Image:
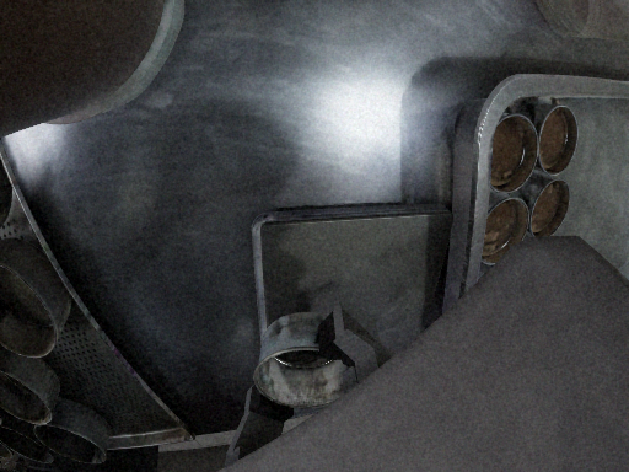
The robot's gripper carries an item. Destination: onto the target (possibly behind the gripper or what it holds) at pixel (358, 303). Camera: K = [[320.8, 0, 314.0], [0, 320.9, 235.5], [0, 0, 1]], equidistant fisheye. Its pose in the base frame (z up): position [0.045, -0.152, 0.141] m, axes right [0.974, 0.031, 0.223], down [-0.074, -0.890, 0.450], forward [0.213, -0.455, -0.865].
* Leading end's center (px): x=305, y=341
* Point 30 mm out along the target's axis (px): x=379, y=341
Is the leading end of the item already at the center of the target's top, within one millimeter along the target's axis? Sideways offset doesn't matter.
No
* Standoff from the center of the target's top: 23 mm
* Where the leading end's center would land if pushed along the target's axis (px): x=296, y=310
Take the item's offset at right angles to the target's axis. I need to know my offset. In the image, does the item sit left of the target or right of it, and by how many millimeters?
Left of it, 32 mm
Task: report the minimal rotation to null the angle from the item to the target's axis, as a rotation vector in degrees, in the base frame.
[0, 11, 0]
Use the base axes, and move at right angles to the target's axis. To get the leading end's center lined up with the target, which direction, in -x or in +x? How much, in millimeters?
+x, 34 mm
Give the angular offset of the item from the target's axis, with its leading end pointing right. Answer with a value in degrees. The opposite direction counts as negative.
10
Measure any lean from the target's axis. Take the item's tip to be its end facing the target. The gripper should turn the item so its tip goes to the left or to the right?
So the tip goes to the left.
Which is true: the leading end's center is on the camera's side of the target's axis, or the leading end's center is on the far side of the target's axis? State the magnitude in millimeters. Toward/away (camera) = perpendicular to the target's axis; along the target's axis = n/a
Camera's side, 12 mm
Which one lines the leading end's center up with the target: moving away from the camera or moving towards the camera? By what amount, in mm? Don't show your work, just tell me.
Away, 12 mm
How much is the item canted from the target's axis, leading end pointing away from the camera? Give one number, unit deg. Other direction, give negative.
4
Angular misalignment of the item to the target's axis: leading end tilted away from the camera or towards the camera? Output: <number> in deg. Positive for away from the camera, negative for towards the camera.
4
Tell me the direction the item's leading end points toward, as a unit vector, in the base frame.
[0.19, 0.00, -0.98]
